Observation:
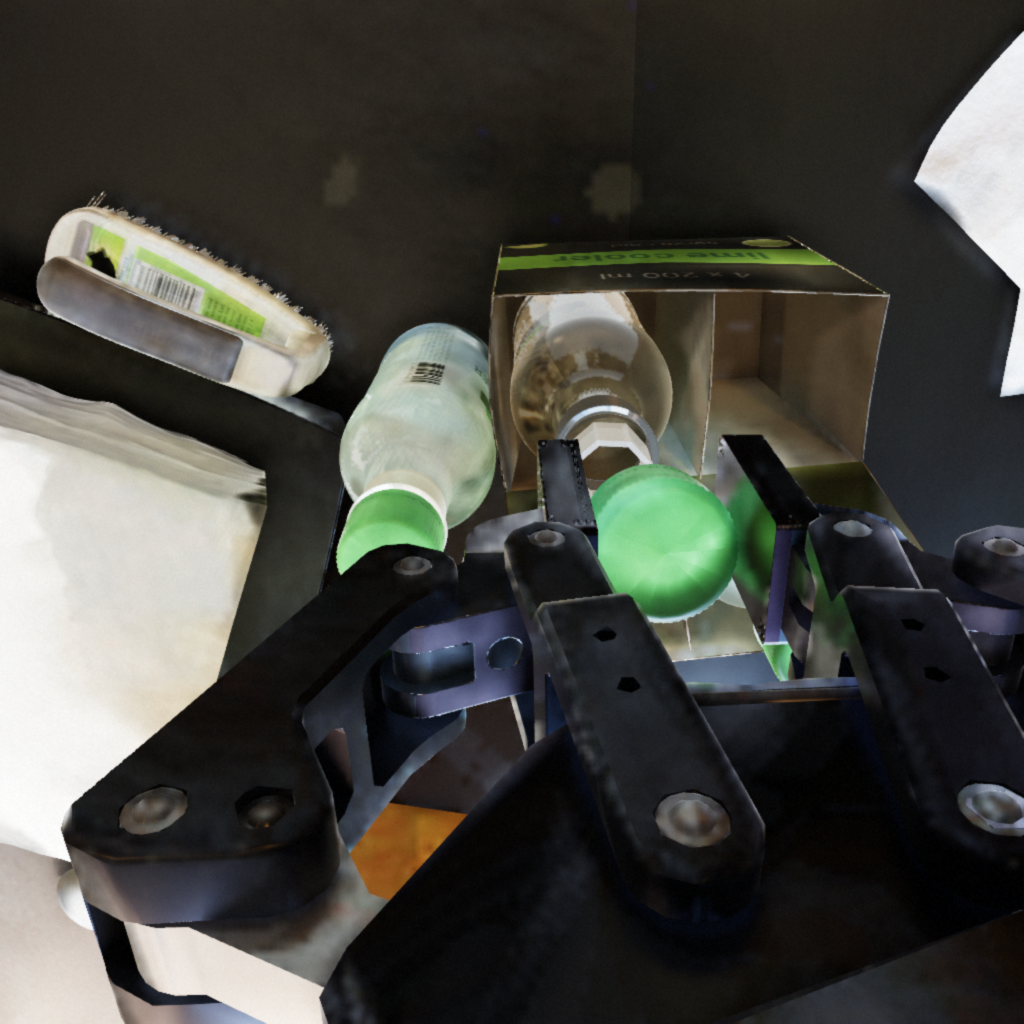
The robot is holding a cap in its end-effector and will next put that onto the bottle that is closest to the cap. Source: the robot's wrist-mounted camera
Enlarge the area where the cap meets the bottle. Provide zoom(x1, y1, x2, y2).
zoom(490, 270, 840, 620)
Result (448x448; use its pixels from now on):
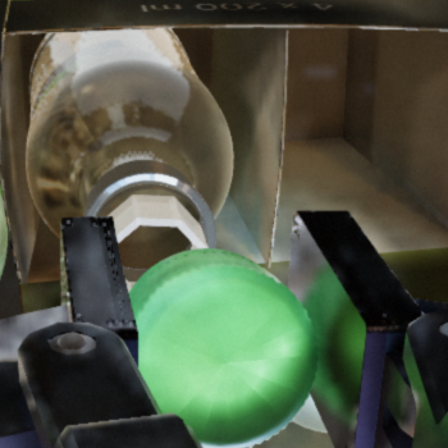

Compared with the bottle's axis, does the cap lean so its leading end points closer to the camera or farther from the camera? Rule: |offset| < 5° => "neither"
farther

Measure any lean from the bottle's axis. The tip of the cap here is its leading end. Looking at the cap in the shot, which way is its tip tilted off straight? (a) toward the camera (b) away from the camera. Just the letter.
b

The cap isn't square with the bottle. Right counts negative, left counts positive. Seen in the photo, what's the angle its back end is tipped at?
-5.1°

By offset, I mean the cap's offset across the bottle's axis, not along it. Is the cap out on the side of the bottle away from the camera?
No

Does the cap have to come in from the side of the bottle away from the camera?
No
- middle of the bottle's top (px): (154, 268)
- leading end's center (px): (203, 335)
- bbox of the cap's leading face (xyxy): [116, 248, 291, 420]
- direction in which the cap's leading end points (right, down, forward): [-0.02, -0.19, 0.98]
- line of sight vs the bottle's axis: 22.3°
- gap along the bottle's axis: 45.2 mm
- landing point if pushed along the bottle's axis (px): (171, 230)
